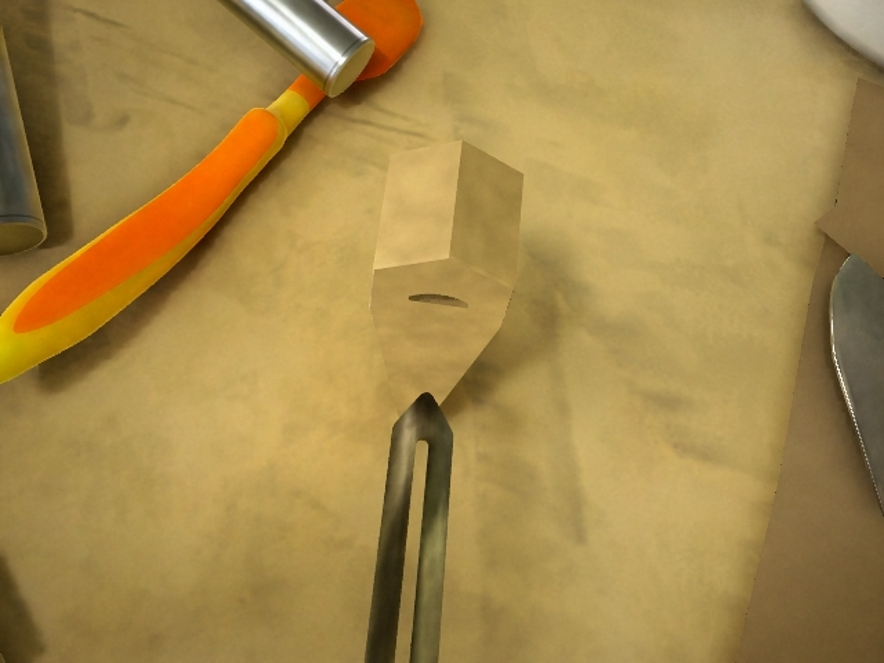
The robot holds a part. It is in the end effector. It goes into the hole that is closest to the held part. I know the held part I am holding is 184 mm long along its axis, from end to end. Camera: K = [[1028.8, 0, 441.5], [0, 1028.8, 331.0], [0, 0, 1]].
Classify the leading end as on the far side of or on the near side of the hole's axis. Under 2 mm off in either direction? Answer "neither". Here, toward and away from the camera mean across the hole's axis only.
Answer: neither
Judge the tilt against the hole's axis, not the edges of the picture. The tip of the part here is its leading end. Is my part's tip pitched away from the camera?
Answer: Yes.
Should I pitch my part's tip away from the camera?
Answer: No.
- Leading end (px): (427, 393)
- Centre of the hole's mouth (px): (439, 299)
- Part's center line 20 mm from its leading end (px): (415, 500)
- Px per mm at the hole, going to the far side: 2.9
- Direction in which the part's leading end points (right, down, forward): [0.08, -0.75, 0.65]
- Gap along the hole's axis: 17.5 mm
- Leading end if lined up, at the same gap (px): (428, 392)
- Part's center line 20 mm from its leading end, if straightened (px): (413, 512)
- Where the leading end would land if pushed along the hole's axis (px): (438, 300)
